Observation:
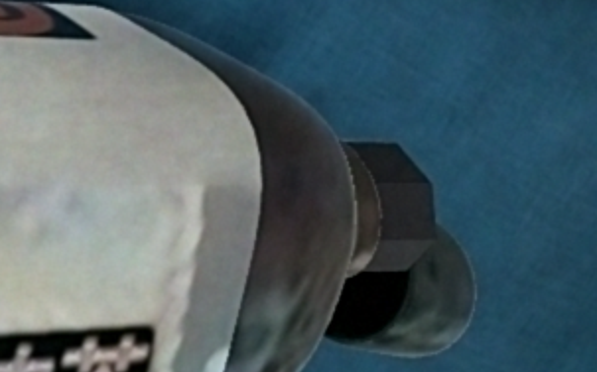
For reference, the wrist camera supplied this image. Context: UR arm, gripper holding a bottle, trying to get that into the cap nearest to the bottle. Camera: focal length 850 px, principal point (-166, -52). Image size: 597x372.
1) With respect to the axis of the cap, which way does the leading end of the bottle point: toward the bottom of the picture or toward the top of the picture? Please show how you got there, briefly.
Leading end at (379, 202)
50 mm back along its center line: (131, 204)
If it were straight, that would be at (161, 136)
The difference has a component of 73.7 px toward the bottom of the picture
At about 6.22 px/mm, that's 73.7 / 6.22 = 11.8 mm
Its tail end leans asin(11.8 / 50) = 14° that way, so its leading end points toward the top of the picture
Final answer: up
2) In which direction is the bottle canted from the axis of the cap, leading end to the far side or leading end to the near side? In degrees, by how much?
near side, 6 deg
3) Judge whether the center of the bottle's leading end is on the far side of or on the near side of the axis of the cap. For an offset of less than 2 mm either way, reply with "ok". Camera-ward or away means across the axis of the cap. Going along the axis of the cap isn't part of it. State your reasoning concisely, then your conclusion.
Leading end at (379, 202), cap at (342, 264)
Gap along the axis ≈ 4.6 mm
Pushed straight in, it lands at (397, 207)
Its miss has a component of 44.6 px to the near side
Scale that way ≈ 5.27 px/mm
Offset = 44.6 / 5.27 = 8.5 mm
Final answer: near side
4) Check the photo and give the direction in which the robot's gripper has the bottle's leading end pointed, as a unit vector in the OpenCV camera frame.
[0.97, 0.06, 0.24]
